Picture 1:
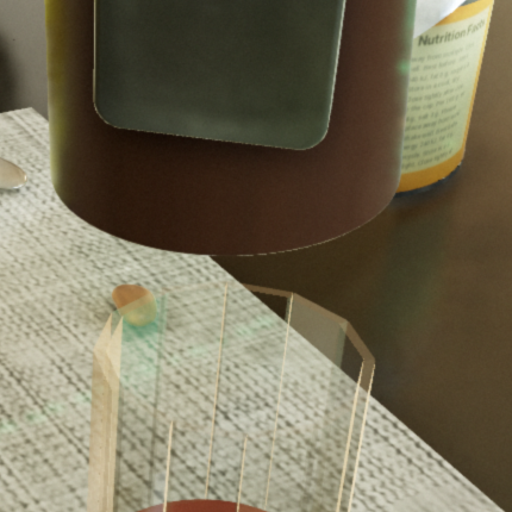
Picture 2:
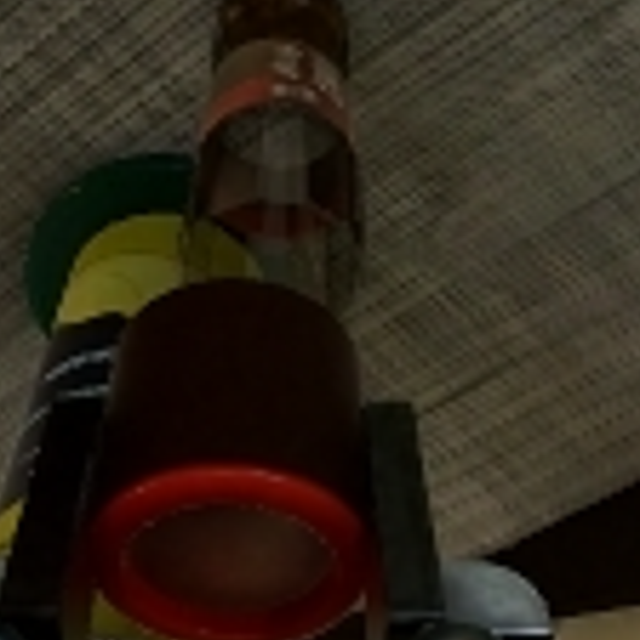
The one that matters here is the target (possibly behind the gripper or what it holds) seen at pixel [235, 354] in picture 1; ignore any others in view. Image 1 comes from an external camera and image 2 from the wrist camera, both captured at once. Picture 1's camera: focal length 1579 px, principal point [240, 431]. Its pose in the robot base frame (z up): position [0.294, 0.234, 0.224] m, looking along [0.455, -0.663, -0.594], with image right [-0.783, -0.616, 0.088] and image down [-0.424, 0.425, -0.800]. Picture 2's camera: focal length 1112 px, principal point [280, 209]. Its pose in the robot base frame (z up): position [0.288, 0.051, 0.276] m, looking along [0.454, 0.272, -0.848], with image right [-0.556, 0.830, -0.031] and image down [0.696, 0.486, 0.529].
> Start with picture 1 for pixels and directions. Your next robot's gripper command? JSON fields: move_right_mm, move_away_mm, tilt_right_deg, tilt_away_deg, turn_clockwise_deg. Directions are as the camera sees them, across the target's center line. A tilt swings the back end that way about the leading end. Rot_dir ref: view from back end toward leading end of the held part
{"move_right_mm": 3.1, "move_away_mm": -4.3, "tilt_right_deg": 4, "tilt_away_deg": 1, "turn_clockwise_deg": 0}
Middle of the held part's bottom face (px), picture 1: [225, 169]
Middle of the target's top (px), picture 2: [269, 275]
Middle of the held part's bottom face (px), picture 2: [237, 371]
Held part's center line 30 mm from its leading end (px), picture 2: [227, 528]
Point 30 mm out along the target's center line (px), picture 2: [261, 391]
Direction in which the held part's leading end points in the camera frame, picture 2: [0.01, -0.59, 0.81]
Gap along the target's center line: 21.7 mm
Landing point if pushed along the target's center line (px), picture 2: [245, 289]
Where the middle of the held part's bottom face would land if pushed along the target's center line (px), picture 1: [210, 331]
